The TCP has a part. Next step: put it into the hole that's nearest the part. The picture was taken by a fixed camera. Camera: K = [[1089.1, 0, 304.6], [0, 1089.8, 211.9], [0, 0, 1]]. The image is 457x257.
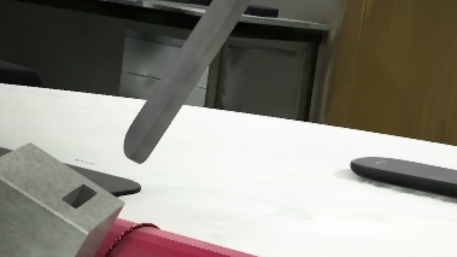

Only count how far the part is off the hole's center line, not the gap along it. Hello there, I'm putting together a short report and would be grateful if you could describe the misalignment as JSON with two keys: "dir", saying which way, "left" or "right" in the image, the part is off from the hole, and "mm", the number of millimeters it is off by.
{"dir": "right", "mm": 5}
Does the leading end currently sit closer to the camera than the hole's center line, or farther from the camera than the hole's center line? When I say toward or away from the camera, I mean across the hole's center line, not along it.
Closer
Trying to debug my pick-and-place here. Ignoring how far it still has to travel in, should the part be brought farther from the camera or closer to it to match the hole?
Farther
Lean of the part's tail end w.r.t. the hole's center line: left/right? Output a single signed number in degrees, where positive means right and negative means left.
+2
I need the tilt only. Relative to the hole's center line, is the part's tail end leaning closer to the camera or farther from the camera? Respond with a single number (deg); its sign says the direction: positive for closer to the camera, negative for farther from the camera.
0
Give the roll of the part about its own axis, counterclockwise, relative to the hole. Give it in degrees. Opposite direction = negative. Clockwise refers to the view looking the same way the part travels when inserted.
+24
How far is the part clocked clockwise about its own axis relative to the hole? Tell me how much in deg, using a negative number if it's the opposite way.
-24
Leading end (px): x=130, y=155
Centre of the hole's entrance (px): x=79, y=196
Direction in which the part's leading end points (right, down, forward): [-0.56, 0.79, 0.24]
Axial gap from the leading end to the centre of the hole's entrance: 15 mm
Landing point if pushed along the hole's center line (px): x=97, y=210
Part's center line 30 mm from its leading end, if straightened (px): x=197, y=41
